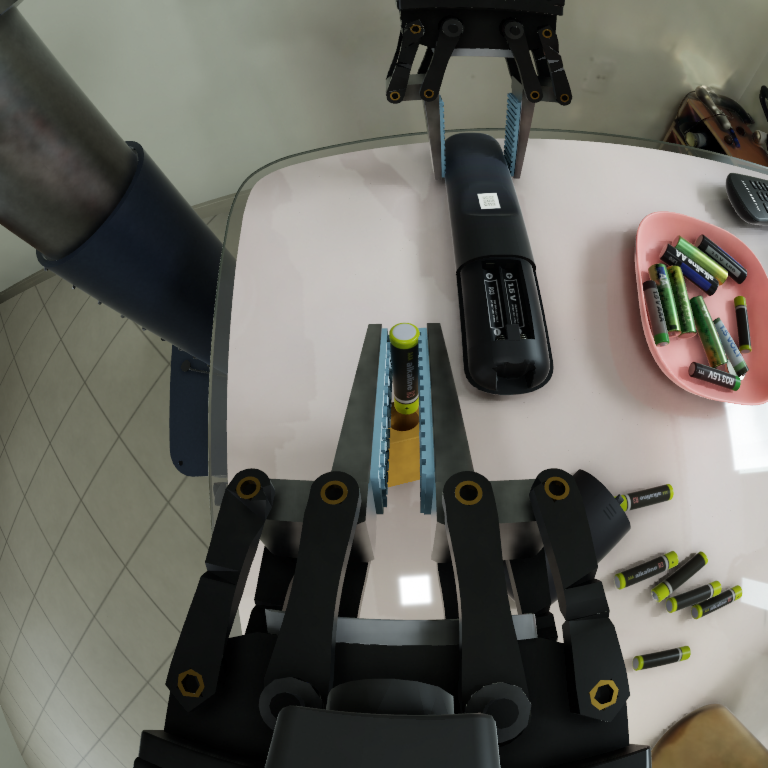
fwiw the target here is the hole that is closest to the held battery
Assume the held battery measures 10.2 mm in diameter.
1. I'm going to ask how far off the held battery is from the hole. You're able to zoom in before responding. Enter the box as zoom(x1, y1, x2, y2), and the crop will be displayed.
zoom(330, 320, 470, 460)
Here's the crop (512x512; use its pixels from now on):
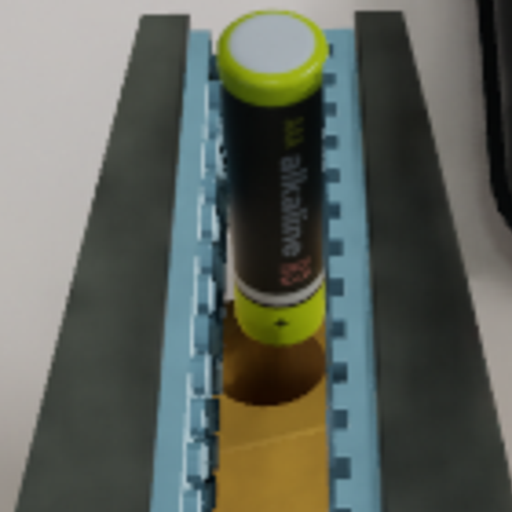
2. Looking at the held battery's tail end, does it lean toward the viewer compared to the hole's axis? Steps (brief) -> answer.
If it were straight, the held battery would be seen about 47° from end-on
It's seen about 35° from end-on
Its tail end leans 47 - 35 = 12° toward the viewer, so its leading end points away from the viewer
Final answer: yes
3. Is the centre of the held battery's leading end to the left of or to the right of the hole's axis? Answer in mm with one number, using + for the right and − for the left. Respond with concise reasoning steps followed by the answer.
Leading end at (280, 316), hole at (267, 363)
Gap along the axis ≈ 1.0 mm
Pushed straight in, it lands at (280, 323)
Its miss has a component of 15.2 px to the right
Scale that way ≈ 8.69 px/mm
Offset = 15.2 / 8.69 = 1.7 mm
Final answer: 1.7
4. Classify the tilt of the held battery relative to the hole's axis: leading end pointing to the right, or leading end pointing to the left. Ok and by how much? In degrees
left, 1°
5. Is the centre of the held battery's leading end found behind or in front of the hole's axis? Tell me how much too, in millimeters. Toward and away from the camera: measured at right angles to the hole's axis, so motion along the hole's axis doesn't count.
behind, 6.5 mm
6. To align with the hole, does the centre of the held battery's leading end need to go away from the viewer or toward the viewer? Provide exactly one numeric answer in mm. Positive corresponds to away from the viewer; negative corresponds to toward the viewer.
-6.5
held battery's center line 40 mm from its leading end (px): (272, 75)
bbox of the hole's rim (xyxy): [209, 323, 326, 406]
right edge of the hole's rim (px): (326, 359)
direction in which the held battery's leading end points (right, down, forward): [0.06, 0.61, 0.79]
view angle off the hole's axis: 45°
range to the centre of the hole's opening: 16.0 cm
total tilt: 12°
